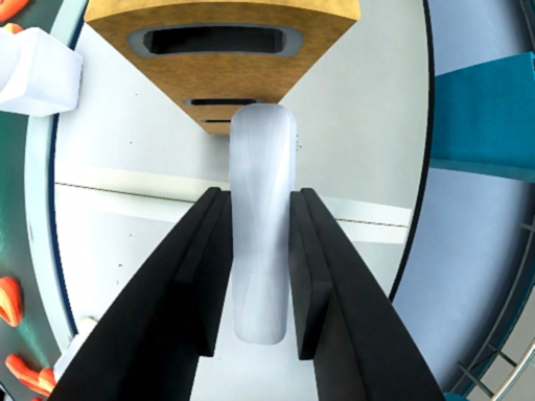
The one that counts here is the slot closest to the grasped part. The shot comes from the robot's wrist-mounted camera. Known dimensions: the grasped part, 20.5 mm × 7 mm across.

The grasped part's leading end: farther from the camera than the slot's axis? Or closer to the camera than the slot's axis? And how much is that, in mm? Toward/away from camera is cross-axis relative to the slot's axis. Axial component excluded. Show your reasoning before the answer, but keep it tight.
Leading end at [263, 104], slot at [223, 101]
Gap along the axis ≈ 1.3 mm
Pushed straight in, it lands at [263, 100]
Its miss has a component of 2.5 px closer to the camera
Scale that way ≈ 0.72 px/mm
Offset = 2.5 / 0.72 = 3.5 mm
Answer: 3.5 mm closer
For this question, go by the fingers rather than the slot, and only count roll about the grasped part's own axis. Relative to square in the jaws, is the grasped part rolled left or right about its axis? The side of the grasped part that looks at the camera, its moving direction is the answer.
left
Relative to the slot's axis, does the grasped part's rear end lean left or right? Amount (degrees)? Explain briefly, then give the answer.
Leading end at [263, 104]
50 mm back along its center line: [260, 258]
If it were straight, that would be at [261, 257]
The difference has a component of 0.6 px left
At about 2.97 px/mm, that's 0.6 / 2.97 = 0.2 mm
Its rear end leans asin(0.2 / 50) = 0° that way
Answer: 0°
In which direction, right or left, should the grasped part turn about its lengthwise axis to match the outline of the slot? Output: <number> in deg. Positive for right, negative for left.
14
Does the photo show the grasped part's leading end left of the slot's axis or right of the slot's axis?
right
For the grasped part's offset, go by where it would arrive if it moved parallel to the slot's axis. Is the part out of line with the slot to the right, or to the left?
right
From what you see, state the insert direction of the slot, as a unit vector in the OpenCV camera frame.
[0.02, -0.98, -0.18]
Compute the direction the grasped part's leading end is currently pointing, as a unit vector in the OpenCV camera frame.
[0.02, -0.99, -0.16]
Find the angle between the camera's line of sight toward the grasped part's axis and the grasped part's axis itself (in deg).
76
